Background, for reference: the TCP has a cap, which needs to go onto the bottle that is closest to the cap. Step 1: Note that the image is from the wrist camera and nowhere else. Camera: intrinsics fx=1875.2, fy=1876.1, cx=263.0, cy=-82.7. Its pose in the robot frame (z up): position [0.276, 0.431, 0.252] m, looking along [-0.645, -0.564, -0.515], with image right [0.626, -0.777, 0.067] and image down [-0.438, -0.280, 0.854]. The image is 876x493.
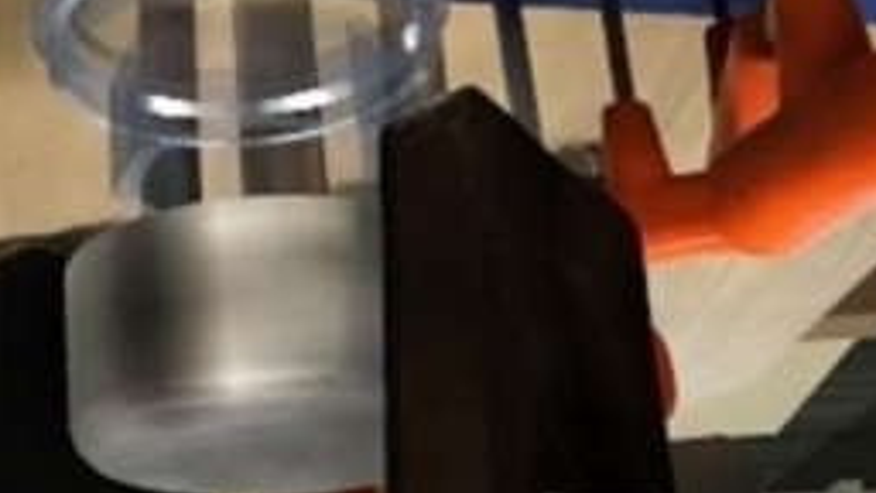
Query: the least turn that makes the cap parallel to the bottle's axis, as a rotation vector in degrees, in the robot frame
[0, 1, 0]
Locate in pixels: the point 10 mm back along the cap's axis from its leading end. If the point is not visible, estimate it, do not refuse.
[277, 427]
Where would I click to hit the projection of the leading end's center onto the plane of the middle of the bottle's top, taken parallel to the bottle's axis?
[260, 158]
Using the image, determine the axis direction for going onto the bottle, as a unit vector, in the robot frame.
[0.00, 0.00, -1.00]
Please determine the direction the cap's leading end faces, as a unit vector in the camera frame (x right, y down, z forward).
[-0.05, -0.86, 0.50]
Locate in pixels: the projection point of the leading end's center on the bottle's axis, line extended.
[278, 293]
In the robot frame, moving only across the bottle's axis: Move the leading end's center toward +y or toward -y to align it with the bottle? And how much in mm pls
3 mm -y
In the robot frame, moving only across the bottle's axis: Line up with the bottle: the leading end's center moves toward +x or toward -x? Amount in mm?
3 mm -x
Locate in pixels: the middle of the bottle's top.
[270, 181]
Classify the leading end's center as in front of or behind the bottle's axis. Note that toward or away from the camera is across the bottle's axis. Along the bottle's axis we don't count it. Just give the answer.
In front
